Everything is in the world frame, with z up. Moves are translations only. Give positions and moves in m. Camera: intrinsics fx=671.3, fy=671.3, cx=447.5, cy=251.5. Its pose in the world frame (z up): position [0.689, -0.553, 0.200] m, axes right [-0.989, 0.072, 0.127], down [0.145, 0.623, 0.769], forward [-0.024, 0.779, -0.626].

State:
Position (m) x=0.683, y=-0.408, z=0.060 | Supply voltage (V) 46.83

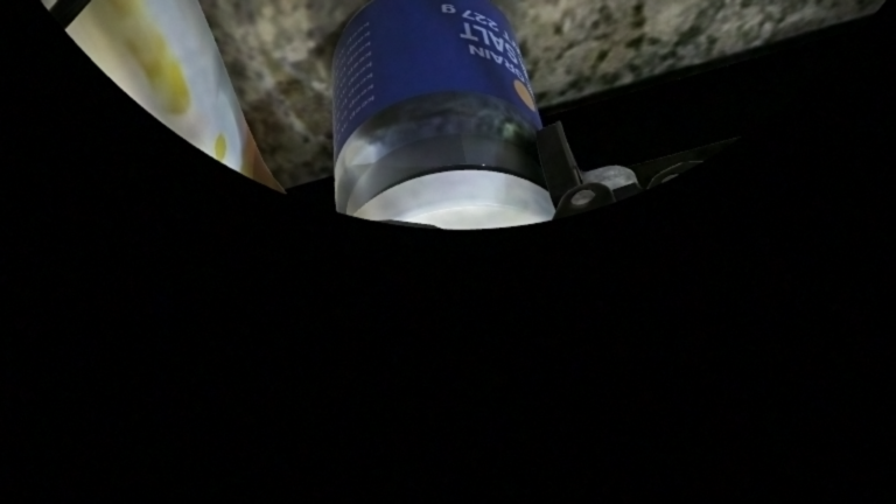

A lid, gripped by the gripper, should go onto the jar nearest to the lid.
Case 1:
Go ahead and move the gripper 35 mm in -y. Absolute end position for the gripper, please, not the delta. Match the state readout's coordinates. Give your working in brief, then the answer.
Now at x=0.683, y=-0.408, z=0.060
Move by x=0.000, y=-0.035, z=0.000
x: 0.683 + 0.000 = 0.683
y: -0.408 - 0.035 = -0.443
z: 0.060 + 0.000 = 0.060
So: x=0.683, y=-0.443, z=0.060
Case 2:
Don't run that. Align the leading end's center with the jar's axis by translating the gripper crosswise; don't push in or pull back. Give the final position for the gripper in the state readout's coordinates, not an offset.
x=0.683, y=-0.409, z=0.060
